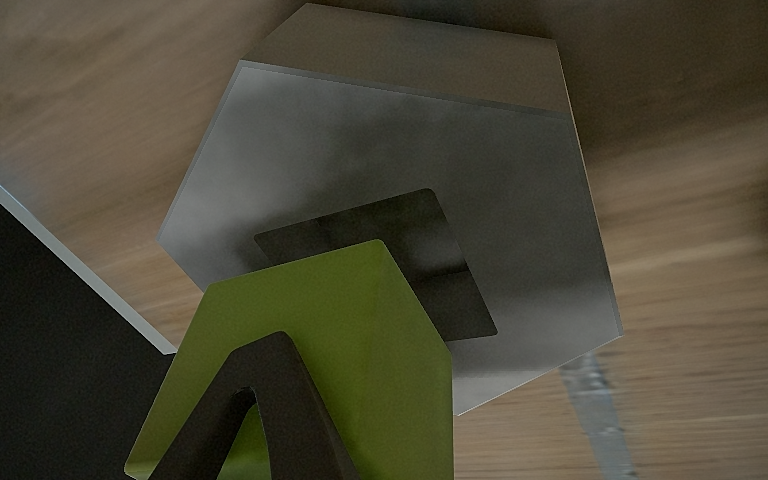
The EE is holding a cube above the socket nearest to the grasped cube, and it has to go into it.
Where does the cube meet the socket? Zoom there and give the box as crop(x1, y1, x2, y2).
crop(170, 0, 630, 460)
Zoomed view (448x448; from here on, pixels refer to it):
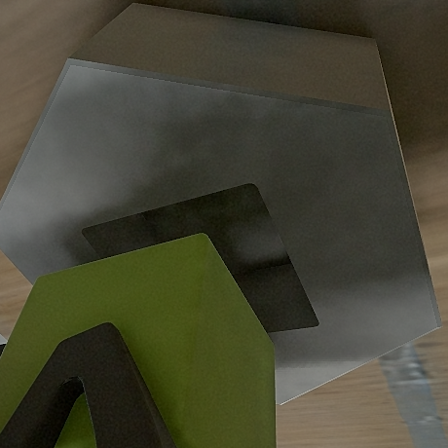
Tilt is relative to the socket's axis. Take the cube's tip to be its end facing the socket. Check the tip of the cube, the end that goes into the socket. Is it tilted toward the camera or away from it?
Toward the camera
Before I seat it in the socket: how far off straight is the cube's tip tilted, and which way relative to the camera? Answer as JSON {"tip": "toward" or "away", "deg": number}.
{"tip": "toward", "deg": 2}
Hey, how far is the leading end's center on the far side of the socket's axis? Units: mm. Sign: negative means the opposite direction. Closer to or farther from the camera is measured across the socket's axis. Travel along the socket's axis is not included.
12.4
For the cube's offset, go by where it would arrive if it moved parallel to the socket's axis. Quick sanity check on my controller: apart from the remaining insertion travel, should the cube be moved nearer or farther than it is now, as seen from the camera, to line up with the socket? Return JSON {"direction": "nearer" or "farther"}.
{"direction": "nearer"}
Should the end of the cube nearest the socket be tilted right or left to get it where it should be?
right
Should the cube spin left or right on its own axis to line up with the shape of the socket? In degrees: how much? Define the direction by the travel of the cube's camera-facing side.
Left, 1 degree
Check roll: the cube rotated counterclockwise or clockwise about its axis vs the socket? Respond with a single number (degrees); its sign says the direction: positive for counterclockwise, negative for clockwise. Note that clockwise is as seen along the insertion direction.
-1
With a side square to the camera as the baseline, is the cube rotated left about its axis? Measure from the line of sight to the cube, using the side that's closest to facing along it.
Yes
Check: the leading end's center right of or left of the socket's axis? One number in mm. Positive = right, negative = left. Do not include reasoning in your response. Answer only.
-9.1
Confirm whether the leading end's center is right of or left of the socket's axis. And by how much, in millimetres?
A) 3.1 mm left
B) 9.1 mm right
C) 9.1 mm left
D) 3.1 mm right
C
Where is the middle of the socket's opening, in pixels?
(202, 278)
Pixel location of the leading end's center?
(161, 311)
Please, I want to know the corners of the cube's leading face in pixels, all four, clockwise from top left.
(35, 274), (205, 228), (275, 345), (131, 368)
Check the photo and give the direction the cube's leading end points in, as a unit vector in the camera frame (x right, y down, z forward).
[0.09, -0.69, 0.72]
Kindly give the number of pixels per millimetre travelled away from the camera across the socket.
2.2
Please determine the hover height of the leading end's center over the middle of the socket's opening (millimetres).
7.4 mm
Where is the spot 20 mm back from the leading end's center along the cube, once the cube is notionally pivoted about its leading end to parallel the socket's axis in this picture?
(143, 364)
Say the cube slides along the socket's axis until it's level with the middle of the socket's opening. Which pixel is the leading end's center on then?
(167, 294)
